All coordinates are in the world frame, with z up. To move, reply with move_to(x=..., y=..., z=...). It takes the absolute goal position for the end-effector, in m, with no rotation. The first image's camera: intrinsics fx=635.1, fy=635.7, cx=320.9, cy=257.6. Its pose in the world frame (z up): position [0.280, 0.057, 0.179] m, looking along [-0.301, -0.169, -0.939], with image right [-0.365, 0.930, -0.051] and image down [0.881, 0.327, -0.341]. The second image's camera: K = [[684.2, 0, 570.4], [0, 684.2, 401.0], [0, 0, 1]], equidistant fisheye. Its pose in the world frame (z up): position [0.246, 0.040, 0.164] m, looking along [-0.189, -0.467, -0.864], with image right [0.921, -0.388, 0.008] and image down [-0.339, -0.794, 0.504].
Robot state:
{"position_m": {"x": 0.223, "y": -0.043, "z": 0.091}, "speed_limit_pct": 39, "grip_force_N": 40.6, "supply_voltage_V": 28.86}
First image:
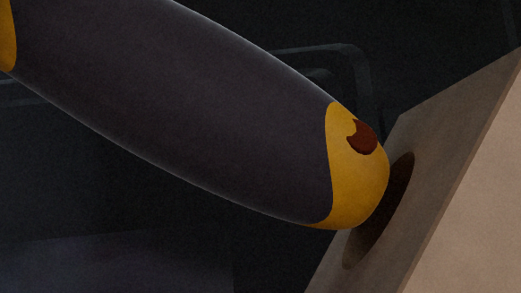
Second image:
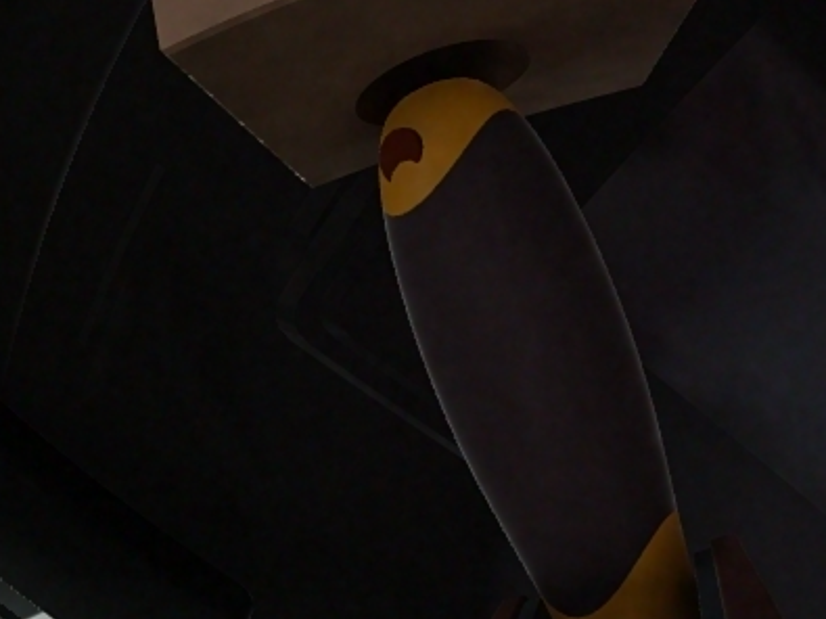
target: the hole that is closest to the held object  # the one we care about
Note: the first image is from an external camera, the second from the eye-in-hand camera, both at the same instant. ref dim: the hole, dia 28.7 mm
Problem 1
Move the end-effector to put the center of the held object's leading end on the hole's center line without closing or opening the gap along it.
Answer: move_to(x=0.225, y=-0.044, z=0.089)
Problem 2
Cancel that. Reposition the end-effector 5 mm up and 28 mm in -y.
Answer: move_to(x=0.223, y=-0.071, z=0.096)
